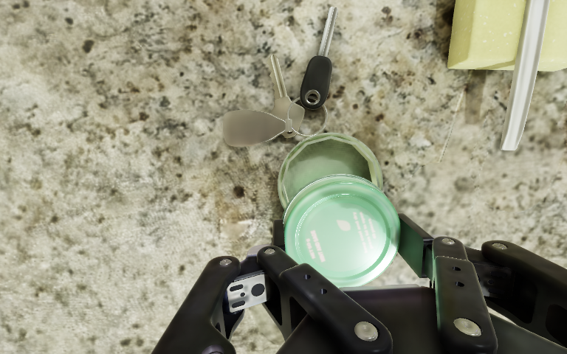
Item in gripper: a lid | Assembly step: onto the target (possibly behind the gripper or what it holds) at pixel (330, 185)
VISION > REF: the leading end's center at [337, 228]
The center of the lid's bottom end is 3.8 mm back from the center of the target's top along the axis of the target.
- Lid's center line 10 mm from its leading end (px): [340, 235]
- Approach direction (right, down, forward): [0.03, -0.15, 0.99]
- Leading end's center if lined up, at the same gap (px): [331, 187]
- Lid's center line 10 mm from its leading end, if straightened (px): [340, 234]
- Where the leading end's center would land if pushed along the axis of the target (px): [336, 226]
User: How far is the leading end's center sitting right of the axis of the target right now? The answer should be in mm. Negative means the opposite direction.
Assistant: 4.5
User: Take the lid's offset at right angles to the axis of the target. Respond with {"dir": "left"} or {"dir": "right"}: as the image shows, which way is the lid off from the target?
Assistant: {"dir": "right"}
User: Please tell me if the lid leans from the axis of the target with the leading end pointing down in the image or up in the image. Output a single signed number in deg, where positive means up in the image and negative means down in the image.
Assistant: 5
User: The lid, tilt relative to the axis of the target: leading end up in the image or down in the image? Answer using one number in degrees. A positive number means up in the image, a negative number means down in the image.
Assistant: 5
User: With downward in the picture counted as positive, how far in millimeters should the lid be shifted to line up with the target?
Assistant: -27.1 mm
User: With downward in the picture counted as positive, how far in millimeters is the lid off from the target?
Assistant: +27.1 mm
